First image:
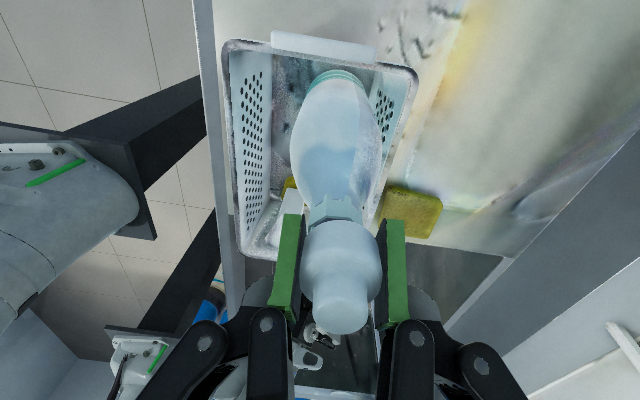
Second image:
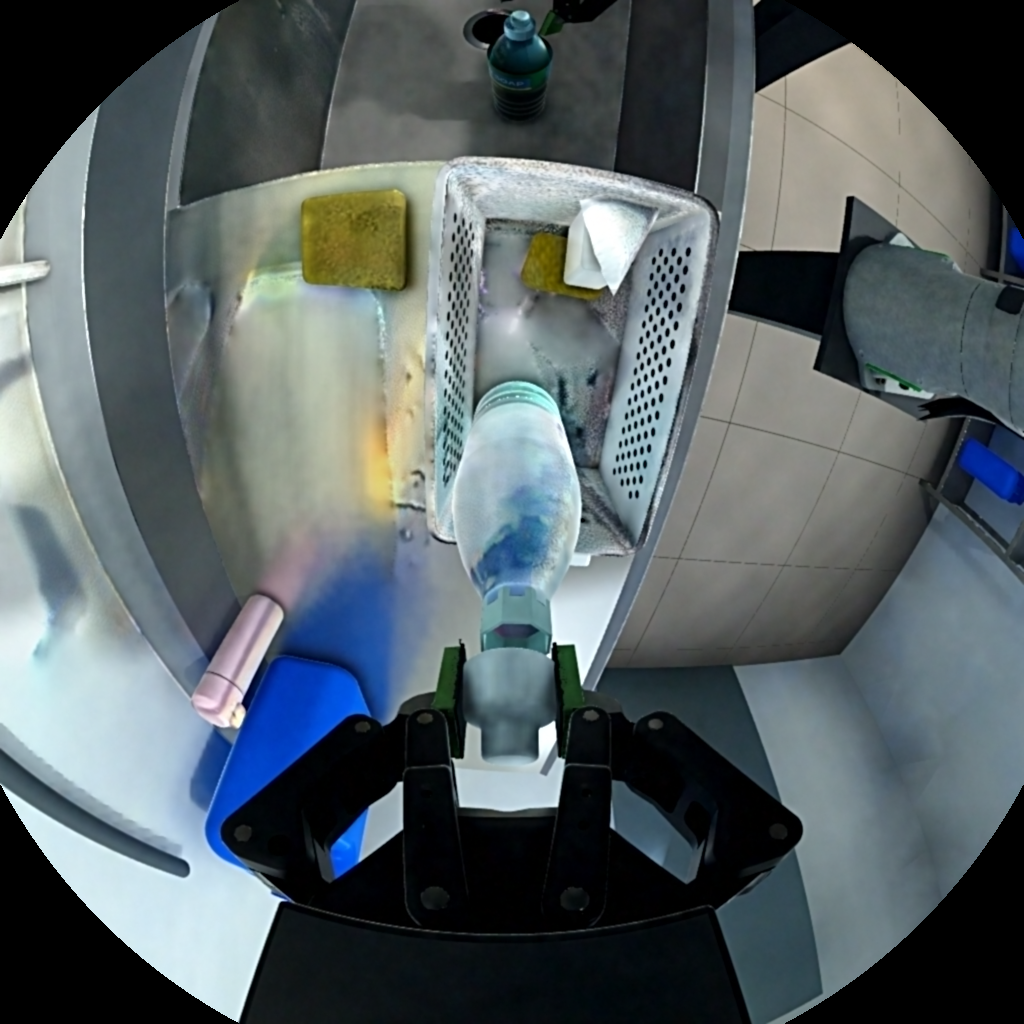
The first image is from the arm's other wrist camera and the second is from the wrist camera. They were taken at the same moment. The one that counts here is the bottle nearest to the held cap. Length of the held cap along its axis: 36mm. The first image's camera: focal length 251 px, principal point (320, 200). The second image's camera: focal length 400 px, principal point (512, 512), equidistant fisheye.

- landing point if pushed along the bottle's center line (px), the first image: (339, 234)
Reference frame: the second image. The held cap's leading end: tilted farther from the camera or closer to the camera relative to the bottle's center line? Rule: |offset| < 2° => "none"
closer
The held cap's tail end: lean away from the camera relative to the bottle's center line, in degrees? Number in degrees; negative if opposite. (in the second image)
8
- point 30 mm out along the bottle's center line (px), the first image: (334, 290)
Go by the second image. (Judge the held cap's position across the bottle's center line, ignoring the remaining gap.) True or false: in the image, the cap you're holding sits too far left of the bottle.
True
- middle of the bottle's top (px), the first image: (334, 237)
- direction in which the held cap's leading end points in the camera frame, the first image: [0.06, -0.46, 0.88]
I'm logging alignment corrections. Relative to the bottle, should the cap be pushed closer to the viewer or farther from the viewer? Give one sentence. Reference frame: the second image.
It should be pushed closer to the viewer.
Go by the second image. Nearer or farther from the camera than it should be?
farther
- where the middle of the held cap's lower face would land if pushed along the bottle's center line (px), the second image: (510, 647)
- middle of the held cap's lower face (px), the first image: (339, 250)
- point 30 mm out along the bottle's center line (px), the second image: (515, 711)
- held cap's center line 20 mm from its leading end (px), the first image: (339, 282)
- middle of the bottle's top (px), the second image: (515, 644)
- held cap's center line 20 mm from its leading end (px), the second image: (510, 718)
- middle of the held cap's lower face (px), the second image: (509, 668)
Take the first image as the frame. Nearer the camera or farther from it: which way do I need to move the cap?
Farther from it.
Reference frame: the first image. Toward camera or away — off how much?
1.8 mm toward the camera.
